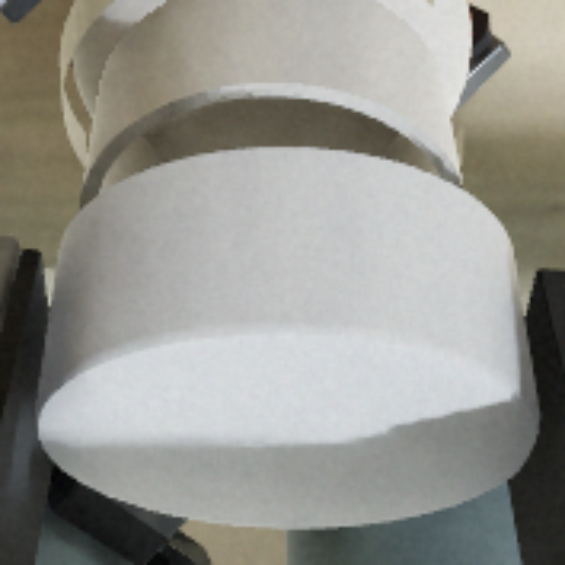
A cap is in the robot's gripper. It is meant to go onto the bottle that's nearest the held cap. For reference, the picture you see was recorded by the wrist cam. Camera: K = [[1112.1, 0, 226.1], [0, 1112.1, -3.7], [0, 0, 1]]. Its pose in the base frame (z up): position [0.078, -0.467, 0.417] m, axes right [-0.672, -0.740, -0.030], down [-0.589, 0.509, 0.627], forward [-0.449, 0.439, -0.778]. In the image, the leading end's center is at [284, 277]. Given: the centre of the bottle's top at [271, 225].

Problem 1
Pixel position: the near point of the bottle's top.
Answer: [269, 83]

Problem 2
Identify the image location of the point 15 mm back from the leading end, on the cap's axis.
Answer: [284, 404]

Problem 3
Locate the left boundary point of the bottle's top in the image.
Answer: [78, 224]

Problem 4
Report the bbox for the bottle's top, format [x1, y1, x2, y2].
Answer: [79, 83, 468, 338]

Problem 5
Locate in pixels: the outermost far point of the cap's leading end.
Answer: [284, 374]

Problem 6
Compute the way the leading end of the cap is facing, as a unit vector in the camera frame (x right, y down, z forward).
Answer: [0.03, -0.73, 0.68]

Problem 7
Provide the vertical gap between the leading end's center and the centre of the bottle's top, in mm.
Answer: 7.0 mm

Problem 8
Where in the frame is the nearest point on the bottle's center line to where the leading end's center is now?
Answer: [271, 272]

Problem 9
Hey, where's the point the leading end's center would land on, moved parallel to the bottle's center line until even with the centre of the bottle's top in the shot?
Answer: [283, 230]

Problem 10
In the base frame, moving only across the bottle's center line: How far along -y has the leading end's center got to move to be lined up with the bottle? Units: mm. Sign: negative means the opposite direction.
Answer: -0.5

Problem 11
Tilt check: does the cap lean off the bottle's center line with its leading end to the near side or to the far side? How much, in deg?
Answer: Near side, 8°

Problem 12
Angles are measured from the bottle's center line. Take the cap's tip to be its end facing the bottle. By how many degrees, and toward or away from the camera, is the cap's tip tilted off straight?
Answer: 8 degrees, toward the camera.

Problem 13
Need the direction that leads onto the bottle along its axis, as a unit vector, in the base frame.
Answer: [0.00, 0.00, -1.00]

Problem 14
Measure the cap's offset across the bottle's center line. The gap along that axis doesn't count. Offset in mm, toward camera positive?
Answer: -0.9 mm

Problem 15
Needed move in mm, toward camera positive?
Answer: 0.9 mm

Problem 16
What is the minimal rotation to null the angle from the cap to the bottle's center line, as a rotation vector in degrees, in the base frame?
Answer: [6, 6, 0]
